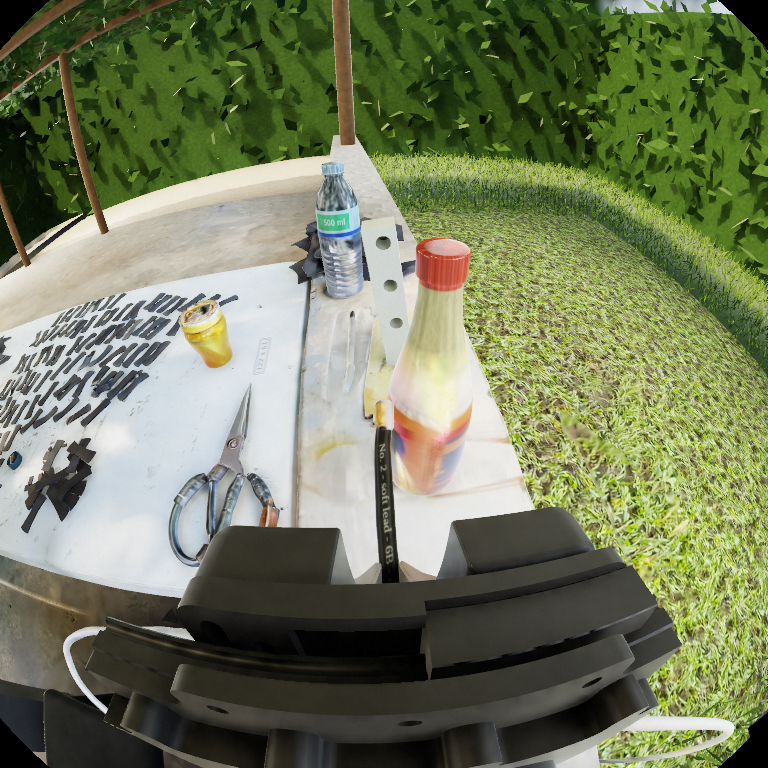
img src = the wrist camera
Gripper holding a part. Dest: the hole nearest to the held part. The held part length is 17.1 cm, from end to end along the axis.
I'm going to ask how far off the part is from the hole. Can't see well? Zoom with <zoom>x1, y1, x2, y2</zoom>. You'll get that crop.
<zoom>220, 230, 480, 490</zoom>
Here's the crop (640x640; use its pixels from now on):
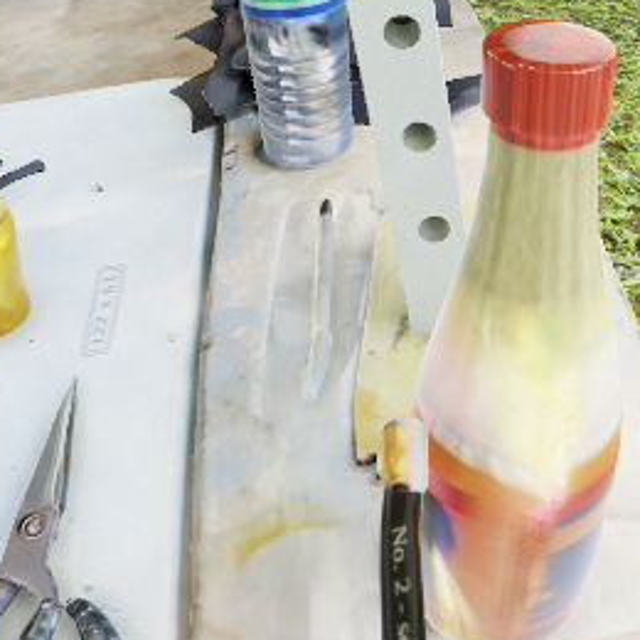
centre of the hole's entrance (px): (419, 137)
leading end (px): (404, 430)
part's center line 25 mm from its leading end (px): (407, 504)
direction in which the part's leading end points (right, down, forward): [-0.03, -0.67, 0.74]
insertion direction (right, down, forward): [-0.01, -0.71, 0.70]
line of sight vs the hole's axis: 29.3°
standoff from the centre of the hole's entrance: 153.3 mm
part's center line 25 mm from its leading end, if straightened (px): (406, 508)
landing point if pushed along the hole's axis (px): (398, 137)

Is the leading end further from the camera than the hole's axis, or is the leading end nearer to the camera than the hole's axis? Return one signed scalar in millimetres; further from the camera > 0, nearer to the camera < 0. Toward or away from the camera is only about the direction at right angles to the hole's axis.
-0.4

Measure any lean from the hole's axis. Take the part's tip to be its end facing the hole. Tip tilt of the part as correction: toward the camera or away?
As correction, the tip should be tilted 3.4° toward the camera.

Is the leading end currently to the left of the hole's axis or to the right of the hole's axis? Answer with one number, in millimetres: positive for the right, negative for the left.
-8.2

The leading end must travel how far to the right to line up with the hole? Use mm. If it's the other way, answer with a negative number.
8.2
